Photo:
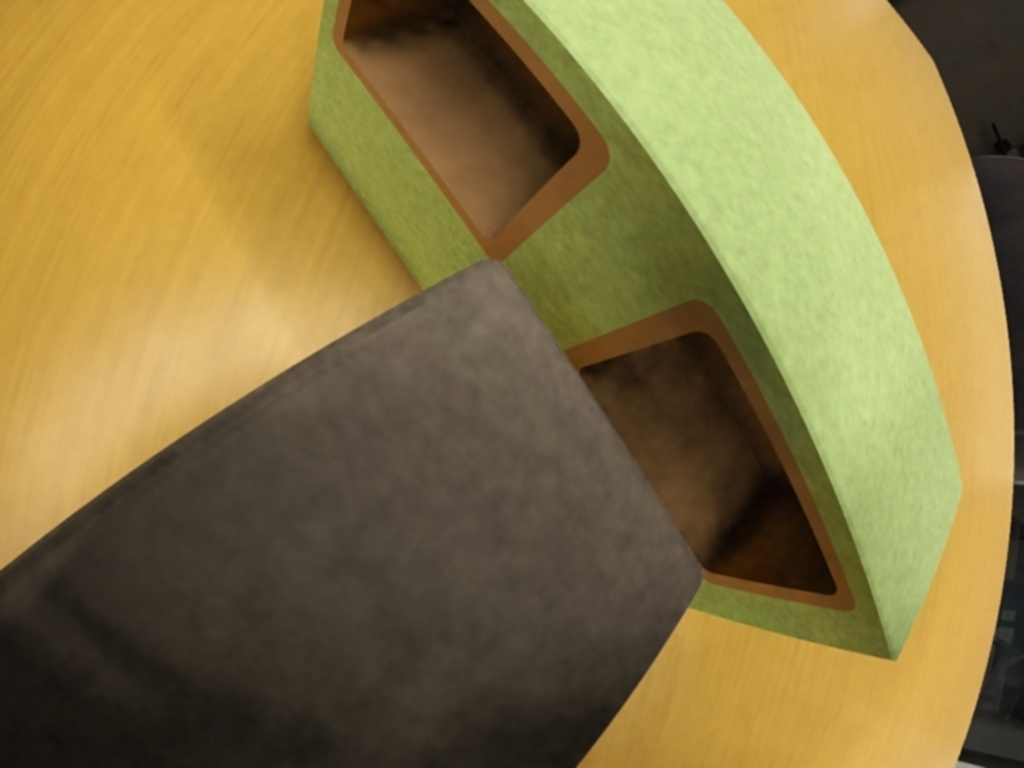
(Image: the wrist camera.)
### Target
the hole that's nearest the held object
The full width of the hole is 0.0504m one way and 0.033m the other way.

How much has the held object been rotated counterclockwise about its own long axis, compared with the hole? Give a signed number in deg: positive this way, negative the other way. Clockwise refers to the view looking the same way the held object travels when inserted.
0

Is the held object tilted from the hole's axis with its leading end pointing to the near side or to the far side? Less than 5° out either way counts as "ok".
Far side

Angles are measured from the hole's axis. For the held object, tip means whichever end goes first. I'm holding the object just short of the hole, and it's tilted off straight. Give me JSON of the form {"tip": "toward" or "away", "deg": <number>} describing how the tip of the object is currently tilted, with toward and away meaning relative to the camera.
{"tip": "away", "deg": 12}

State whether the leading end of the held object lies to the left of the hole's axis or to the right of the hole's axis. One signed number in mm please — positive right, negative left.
-21.5

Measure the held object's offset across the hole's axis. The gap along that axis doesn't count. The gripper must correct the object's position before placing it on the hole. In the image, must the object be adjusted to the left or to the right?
To the right

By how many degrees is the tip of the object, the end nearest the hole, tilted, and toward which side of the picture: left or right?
5° to the left

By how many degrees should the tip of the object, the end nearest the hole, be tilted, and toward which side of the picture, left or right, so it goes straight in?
5° to the right

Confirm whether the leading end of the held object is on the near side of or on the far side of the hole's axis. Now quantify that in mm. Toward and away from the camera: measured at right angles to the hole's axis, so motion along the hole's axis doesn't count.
Near side, 5.5 mm

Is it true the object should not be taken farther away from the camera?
No

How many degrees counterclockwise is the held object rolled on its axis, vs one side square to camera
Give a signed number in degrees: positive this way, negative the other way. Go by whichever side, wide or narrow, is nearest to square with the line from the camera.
-17
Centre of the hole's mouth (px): (709, 482)
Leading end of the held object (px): (542, 449)
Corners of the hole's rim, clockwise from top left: (574, 369), (709, 326), (840, 597), (704, 571)
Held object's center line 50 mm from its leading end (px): (252, 712)
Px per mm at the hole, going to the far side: 3.4
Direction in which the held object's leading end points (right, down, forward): [0.63, -0.51, 0.59]
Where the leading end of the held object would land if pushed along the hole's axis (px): (625, 375)
